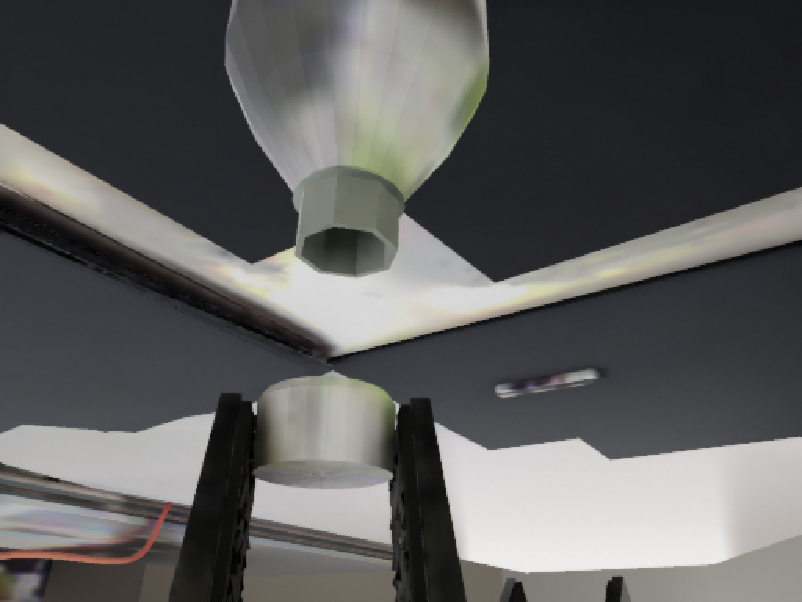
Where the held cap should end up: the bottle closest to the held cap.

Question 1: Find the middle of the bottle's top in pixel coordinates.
(346, 252)
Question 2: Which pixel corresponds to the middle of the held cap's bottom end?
(327, 397)
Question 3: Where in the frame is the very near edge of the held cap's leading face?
(328, 374)
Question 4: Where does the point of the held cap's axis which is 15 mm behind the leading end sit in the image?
(323, 469)
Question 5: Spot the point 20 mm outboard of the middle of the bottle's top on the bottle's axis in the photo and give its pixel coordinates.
(340, 334)
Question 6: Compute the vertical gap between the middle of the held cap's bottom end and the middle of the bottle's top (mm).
31.2 mm
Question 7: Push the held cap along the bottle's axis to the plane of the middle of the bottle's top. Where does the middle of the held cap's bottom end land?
(337, 269)
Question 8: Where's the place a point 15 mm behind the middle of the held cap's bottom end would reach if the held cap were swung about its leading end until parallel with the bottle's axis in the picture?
(322, 468)
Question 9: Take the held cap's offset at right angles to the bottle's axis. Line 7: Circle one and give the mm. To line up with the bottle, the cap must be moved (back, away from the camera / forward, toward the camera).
Forward, toward the camera, 7.8 mm
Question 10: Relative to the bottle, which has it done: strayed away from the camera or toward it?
away
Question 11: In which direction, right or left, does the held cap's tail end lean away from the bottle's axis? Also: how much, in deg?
right, 1.1°
